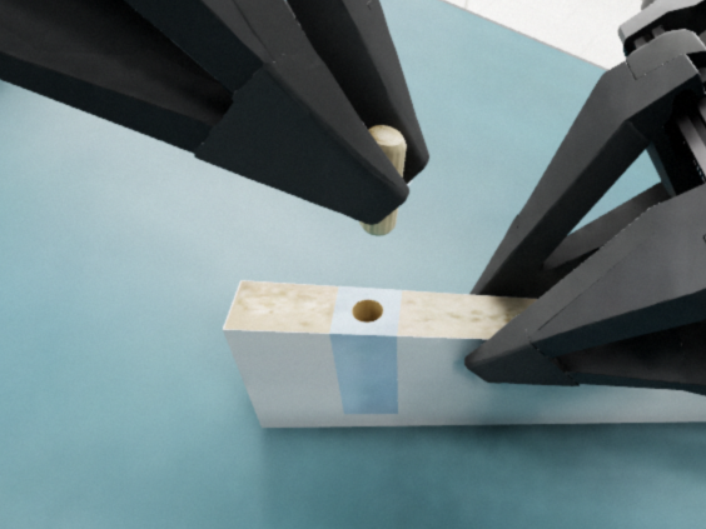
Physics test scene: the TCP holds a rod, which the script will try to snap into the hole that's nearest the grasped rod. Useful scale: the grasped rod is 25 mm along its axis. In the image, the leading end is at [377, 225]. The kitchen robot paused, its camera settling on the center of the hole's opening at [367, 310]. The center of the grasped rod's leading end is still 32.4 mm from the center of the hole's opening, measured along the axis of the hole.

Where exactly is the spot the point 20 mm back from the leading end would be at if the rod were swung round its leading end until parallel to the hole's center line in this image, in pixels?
[377, 152]
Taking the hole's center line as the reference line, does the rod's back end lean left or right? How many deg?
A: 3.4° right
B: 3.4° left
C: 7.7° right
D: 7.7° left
A
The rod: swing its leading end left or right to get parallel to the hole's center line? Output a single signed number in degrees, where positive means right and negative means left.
3.4
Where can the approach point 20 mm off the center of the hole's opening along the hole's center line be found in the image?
[366, 260]
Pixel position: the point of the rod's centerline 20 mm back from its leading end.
[383, 155]
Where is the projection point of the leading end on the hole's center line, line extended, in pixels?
[366, 223]
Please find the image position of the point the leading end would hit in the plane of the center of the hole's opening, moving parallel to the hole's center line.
[377, 312]
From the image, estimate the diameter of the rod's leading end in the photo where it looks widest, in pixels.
37 px
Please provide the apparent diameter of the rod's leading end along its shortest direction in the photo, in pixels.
24 px
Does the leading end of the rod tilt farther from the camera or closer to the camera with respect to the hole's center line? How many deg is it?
farther, 1.8°
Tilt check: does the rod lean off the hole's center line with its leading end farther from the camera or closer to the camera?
farther
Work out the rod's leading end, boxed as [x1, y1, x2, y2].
[358, 214, 395, 238]
